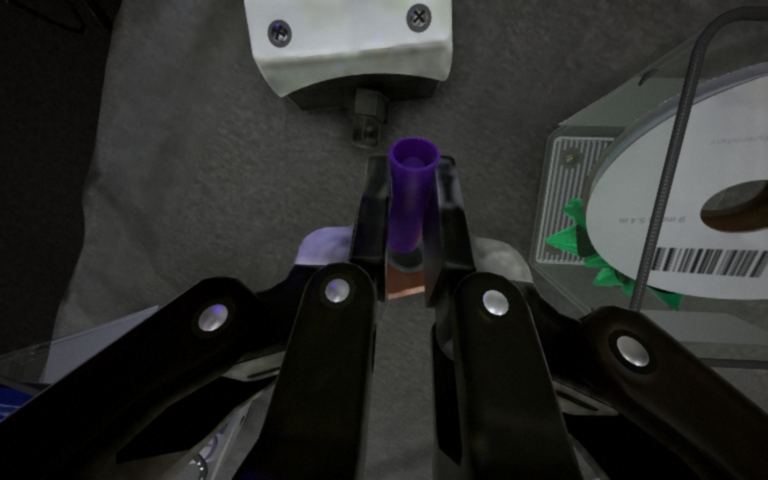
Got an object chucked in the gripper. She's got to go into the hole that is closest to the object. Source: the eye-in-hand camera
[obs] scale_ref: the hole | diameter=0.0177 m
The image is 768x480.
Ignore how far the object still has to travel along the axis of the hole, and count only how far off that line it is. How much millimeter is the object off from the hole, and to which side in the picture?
3.3 mm to the left
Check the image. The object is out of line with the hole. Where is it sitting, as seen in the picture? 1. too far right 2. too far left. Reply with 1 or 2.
2
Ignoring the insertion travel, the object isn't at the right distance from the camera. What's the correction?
Bring it closer to the camera.
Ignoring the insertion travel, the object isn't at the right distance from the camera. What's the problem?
It's too far from the camera.
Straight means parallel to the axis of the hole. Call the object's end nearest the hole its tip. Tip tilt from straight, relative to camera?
11.2° toward the camera.
